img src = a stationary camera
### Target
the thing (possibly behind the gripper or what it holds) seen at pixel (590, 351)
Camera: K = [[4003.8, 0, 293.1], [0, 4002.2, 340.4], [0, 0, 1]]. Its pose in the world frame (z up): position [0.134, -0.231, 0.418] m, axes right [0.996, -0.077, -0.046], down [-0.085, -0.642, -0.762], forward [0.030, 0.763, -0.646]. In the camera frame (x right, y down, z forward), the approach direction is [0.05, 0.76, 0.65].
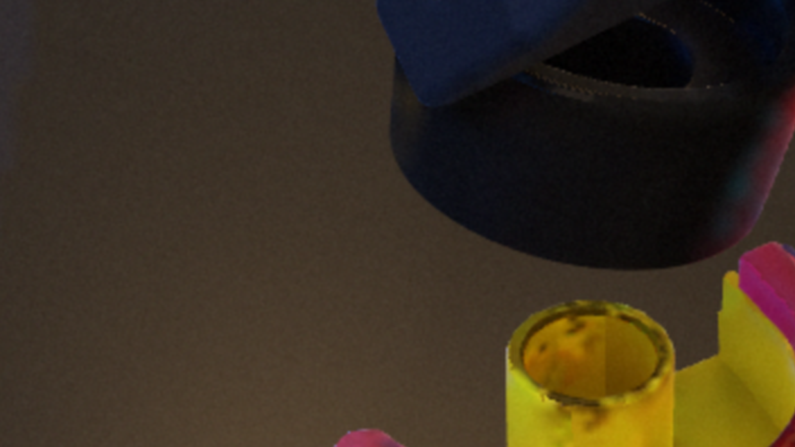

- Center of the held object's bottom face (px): (576, 163)
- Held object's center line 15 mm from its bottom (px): (602, 53)
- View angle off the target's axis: 50°
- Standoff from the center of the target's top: 0.0262 m
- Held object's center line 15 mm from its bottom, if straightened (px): (576, 59)
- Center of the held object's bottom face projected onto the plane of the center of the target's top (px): (576, 336)

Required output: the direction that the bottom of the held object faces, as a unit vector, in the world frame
[-0.21, -0.08, -0.97]

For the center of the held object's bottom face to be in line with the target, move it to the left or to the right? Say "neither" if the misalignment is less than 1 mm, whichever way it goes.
Right

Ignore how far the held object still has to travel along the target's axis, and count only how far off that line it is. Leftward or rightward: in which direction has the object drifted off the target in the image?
Leftward

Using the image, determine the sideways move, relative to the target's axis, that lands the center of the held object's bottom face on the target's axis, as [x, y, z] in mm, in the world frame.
[1.3, -3.0, 0.0]

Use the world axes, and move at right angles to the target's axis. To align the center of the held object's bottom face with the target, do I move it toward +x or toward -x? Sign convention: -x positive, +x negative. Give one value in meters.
-0.0013

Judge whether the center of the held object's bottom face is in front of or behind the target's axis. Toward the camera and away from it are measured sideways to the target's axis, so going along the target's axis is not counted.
Behind

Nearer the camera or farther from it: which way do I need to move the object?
Nearer the camera.

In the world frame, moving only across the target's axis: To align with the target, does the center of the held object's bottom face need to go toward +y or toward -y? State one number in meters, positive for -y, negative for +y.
0.0030

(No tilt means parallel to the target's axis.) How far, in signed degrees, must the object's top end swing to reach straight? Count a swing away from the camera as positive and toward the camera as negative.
-6°

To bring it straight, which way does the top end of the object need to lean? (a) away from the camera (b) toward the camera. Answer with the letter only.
b

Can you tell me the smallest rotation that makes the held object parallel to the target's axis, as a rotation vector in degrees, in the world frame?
[5, -12, 0]

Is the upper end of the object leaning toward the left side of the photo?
No
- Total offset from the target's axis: 0.0033 m
